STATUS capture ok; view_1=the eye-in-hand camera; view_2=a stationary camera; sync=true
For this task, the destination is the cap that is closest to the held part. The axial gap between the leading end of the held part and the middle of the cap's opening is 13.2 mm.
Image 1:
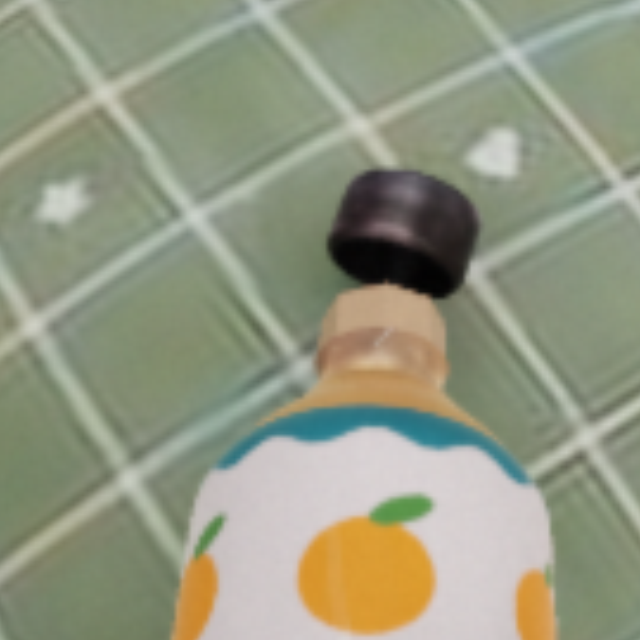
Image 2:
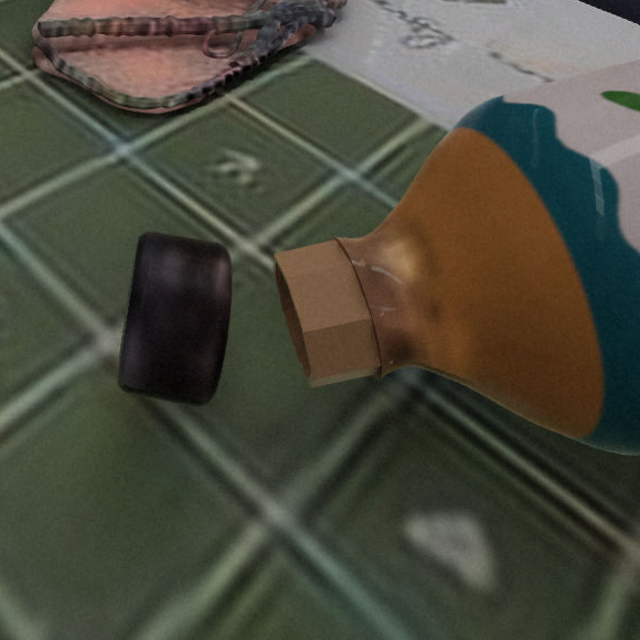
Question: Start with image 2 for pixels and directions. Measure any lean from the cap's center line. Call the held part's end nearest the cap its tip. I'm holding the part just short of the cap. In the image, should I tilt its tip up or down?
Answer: Up
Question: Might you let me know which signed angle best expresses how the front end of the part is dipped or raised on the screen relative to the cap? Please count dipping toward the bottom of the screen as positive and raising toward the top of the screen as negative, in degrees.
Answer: +21.9°
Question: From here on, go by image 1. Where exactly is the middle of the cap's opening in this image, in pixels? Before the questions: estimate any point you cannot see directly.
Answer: (393, 269)
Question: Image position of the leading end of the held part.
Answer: (383, 323)
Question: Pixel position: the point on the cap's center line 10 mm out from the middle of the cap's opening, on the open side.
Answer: (379, 311)
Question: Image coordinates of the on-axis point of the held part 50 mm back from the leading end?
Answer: (369, 542)
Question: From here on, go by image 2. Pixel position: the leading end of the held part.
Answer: (291, 319)
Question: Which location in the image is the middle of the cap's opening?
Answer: (218, 323)
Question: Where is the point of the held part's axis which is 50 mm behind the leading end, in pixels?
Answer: (564, 261)
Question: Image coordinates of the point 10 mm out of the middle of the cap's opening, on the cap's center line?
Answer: (271, 333)
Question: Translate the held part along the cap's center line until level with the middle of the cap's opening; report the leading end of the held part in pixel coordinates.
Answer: (220, 306)
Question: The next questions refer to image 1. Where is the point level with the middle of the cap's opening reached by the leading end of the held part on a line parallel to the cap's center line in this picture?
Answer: (402, 267)
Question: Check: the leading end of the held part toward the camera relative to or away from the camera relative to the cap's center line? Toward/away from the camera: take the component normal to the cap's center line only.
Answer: Toward
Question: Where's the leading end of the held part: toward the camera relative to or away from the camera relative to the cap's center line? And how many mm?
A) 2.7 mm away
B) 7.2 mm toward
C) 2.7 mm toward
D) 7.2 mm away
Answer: C
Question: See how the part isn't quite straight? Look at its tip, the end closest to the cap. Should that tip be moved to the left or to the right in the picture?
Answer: Right
